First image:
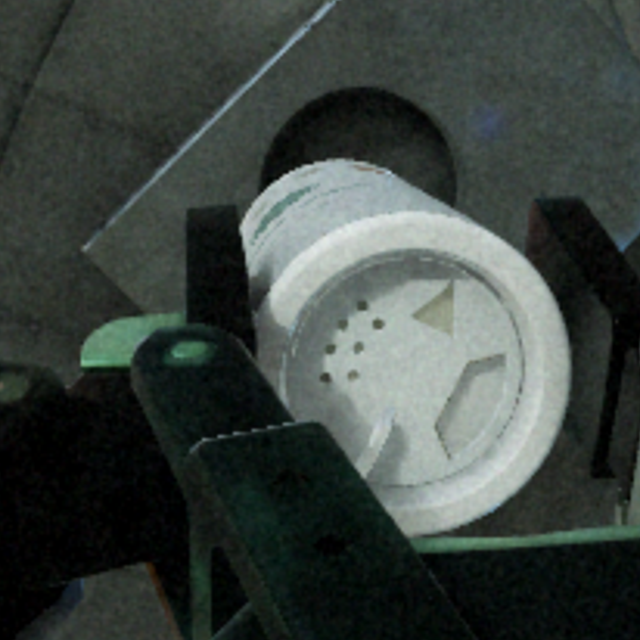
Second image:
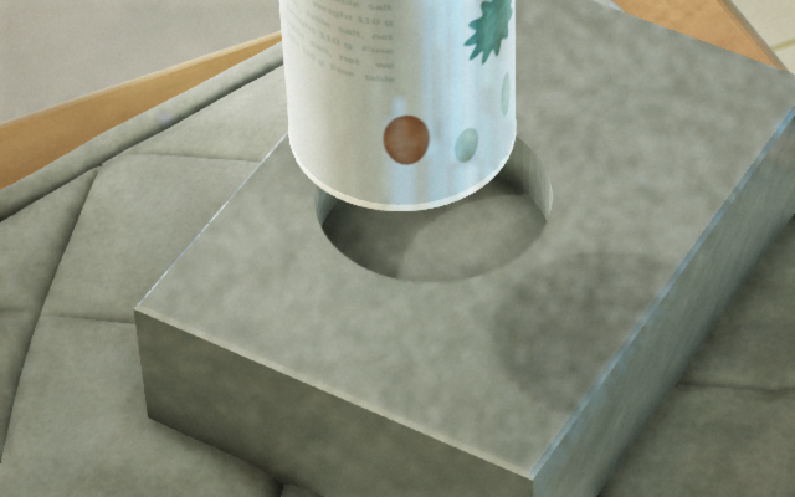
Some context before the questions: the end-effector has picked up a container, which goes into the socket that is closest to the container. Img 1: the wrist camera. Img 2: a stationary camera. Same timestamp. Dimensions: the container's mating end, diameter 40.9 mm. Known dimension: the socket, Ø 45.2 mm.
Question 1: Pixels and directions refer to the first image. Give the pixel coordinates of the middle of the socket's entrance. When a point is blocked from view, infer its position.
(364, 193)
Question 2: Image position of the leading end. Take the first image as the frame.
(339, 266)
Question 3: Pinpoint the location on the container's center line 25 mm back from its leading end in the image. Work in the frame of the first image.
(354, 291)
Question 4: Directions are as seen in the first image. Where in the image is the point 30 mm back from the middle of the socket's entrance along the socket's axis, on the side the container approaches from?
(383, 207)
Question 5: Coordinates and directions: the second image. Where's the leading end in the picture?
(402, 131)
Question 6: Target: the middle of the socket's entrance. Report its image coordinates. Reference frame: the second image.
(433, 195)
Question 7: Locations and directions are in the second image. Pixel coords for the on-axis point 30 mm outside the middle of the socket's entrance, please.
(429, 80)
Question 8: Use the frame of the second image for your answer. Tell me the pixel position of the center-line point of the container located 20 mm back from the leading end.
(399, 51)
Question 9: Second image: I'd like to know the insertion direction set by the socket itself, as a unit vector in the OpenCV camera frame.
[0.03, 0.69, 0.72]
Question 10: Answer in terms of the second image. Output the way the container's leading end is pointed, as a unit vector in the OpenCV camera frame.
[0.02, 0.68, 0.73]
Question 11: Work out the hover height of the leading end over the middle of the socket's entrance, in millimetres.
30
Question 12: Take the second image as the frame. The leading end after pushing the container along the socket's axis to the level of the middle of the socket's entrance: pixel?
(406, 245)
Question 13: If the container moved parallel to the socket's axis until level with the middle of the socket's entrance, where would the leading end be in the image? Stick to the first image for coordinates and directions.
(325, 245)
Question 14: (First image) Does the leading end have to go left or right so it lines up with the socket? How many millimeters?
8 mm right
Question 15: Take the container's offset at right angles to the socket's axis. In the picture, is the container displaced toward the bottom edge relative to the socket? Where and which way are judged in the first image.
Yes
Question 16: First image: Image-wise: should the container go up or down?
Up
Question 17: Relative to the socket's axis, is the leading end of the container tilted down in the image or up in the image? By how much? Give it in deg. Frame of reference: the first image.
1° up
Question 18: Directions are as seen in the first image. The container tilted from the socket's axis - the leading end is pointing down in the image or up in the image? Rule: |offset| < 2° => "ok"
ok
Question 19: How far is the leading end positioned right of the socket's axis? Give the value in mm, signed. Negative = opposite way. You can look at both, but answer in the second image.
-5
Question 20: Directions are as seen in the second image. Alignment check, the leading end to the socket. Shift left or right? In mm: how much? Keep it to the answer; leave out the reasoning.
5 mm right
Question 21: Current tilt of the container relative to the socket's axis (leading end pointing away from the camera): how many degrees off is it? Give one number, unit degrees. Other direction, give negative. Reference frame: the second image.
1
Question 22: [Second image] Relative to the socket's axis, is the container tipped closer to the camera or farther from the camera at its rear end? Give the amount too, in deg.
1° closer
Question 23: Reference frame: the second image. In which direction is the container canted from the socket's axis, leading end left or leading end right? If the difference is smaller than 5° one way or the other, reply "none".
none
